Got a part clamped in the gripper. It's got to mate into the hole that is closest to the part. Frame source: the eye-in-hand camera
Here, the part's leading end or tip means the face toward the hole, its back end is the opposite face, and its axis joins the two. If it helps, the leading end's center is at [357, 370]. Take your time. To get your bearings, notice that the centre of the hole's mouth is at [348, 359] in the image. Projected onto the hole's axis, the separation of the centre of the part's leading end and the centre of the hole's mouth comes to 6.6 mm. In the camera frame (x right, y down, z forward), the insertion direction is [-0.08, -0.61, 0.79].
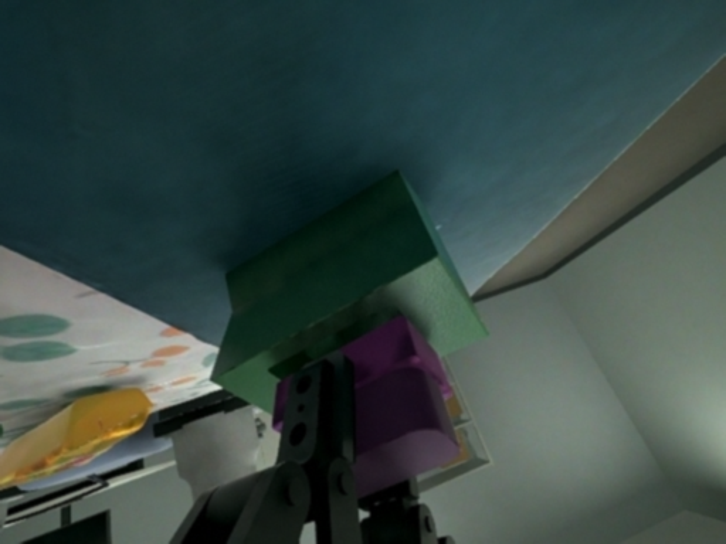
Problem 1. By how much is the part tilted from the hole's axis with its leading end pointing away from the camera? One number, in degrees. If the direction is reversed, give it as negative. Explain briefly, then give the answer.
If it were straight, the part would be seen about 54° from end-on
It's seen about 53° from end-on
Its back end leans 54 - 53 = 1° towards the camera, so its leading end points away from the camera
So: 1
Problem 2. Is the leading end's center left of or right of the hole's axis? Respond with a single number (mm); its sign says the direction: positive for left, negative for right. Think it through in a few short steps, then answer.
Leading end at [357, 370], hole at [348, 359]
Gap along the axis ≈ 6.6 mm
Pushed straight in, it lands at [356, 357]
Its miss has a component of 7.7 px right
Scale that way ≈ 2.26 px/mm
Offset = 7.7 / 2.26 = 3.4 mm
So: -3.4
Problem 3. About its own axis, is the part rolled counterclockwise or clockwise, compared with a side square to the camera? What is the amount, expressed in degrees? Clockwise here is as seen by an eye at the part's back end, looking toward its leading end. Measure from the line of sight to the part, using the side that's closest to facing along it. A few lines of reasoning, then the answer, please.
Across its leading end, its midline runs from [299, 400] to [422, 336]
Square to the camera, that would run from [282, 380] to [430, 360]
So it's rolled about 30° counterclockwise
So: 30° counterclockwise
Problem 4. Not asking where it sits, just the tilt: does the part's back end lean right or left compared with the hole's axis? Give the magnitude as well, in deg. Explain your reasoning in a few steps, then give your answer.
Leading end at [357, 370]
30 mm back along its center line: [365, 440]
If it were straight, that would be at [363, 441]
The difference has a component of 2.7 px right
At about 2.84 px/mm, that's 2.7 / 2.84 = 1.0 mm
Its back end leans asin(1.0 / 30) = 2° that way, so its leading end points left
So: 2° right
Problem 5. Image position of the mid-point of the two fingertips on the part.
[354, 399]
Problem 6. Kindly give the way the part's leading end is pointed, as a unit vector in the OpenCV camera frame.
[-0.11, -0.59, 0.80]
